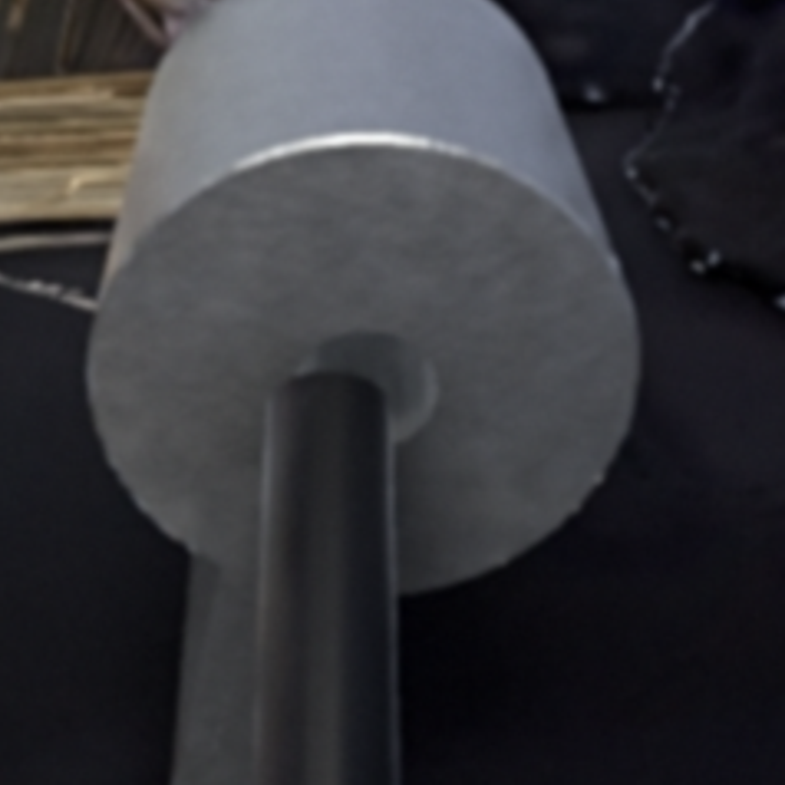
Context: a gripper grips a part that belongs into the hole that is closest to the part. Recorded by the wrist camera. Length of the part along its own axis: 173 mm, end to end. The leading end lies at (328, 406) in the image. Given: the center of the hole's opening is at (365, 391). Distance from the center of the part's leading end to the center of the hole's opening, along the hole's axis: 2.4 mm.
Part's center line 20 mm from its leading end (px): (326, 579)
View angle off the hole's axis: 34°
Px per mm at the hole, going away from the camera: 8.1
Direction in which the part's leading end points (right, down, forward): [0.00, -0.68, 0.73]
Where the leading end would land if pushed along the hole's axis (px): (328, 393)
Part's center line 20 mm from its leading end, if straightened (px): (332, 530)
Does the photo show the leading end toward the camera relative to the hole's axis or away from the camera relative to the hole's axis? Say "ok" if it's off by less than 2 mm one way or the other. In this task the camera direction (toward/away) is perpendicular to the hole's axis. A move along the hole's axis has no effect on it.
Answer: ok
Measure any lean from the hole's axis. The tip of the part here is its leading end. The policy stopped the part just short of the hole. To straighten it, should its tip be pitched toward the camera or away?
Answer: Its tip should be pitched away from the camera.
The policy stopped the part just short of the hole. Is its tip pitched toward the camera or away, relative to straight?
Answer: Its tip is pitched toward the camera.
